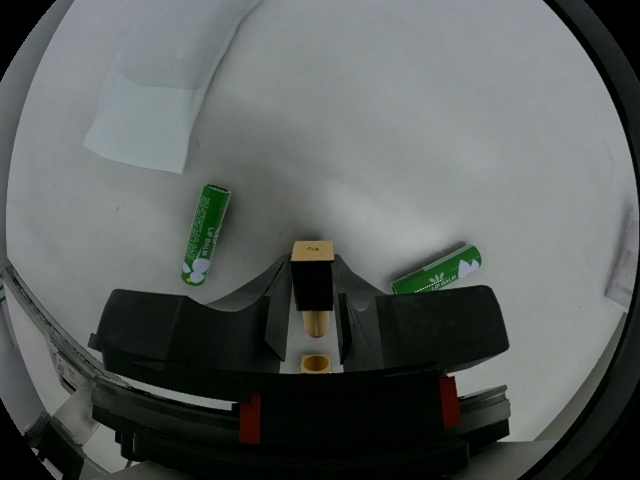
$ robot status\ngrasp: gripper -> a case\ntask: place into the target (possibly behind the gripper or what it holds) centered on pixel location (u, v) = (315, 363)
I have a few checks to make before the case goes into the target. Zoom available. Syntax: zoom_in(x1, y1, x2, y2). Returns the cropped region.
zoom_in(230, 230, 400, 400)
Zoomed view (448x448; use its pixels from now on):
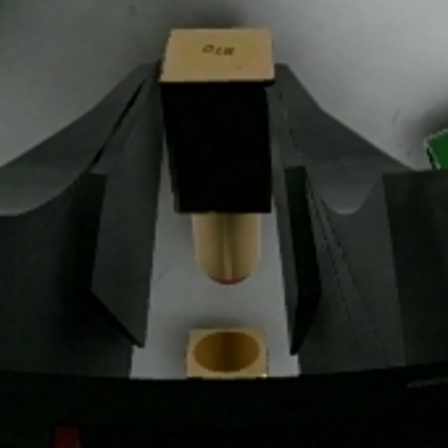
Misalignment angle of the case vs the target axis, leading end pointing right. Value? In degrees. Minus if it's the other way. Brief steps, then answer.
Leading end at (228, 269)
50 mm back along its center line: (221, 121)
If it were straight, that would be at (218, 97)
The difference has a component of 1.2 px right
At about 4.25 px/mm, that's 1.2 / 4.25 = 0.3 mm
Its tail end leans asin(0.3 / 50) = 0° that way
So: 0
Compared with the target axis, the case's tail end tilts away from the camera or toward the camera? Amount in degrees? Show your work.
If it were straight, the case would be seen about 57° from end-on
It's seen about 42° from end-on
Its tail end leans 57 - 42 = 15° toward the camera, so its leading end points away from the camera
So: Toward, 15°
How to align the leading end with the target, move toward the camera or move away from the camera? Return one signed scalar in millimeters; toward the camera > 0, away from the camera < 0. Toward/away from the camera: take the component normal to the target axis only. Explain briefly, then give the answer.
Leading end at (228, 269), target at (226, 351)
Gap along the axis ≈ 27.3 mm
Pushed straight in, it lands at (233, 344)
Its miss has a component of 6.3 px away from the camera
Scale that way ≈ 2.14 px/mm
Offset = 6.3 / 2.14 = 2.9 mm
So: 2.9
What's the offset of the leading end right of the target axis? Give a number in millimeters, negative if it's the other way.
2.2
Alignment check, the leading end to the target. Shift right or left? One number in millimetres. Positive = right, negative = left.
-2.2
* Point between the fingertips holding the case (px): (219, 55)
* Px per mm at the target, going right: 3.5
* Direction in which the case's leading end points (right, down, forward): [0.03, 0.89, 0.45]
